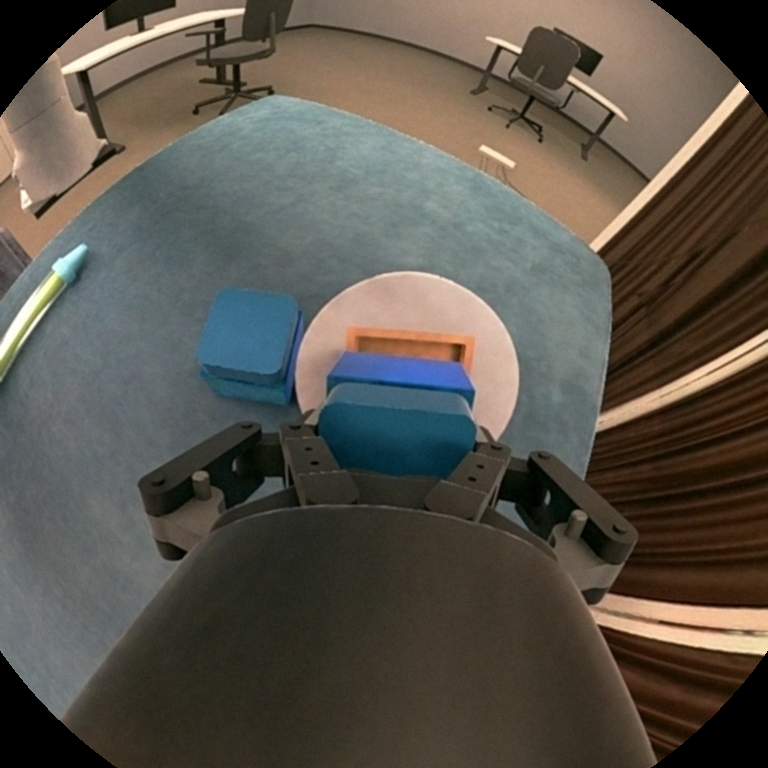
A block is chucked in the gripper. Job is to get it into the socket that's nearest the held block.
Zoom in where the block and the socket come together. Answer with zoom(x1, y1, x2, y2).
zoom(310, 230, 580, 500)
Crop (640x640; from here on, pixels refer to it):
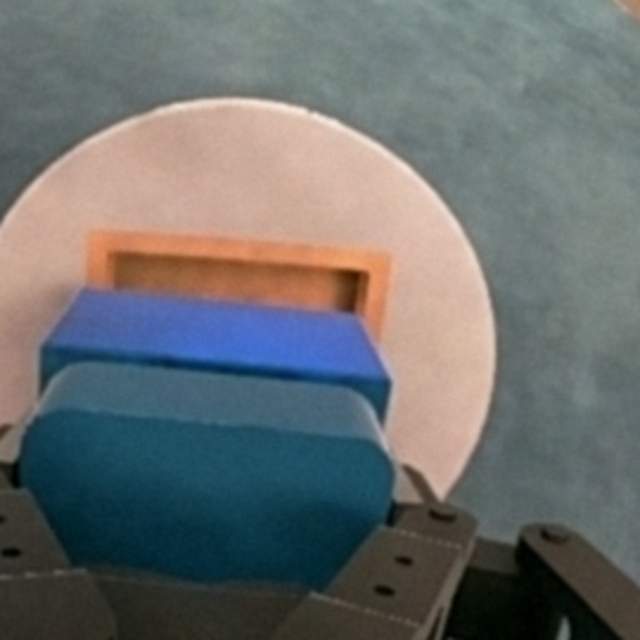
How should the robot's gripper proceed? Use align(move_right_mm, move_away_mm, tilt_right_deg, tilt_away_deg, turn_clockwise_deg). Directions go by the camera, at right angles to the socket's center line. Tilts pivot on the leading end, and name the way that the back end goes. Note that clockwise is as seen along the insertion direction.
align(4.4, -4.4, -1, 0, -1)
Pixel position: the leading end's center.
(207,429)
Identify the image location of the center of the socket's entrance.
(229,382)
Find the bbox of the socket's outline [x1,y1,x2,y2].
[102, 250, 370, 499]
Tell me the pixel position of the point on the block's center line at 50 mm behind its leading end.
(197,554)
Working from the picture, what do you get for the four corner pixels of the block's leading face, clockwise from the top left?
(78,286), (361,314), (318,551), (71,526)
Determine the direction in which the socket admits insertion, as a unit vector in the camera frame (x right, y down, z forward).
[0.08, -0.37, 0.93]
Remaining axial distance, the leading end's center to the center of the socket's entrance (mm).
18.4 mm
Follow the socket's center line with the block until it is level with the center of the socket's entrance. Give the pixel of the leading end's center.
(210,397)
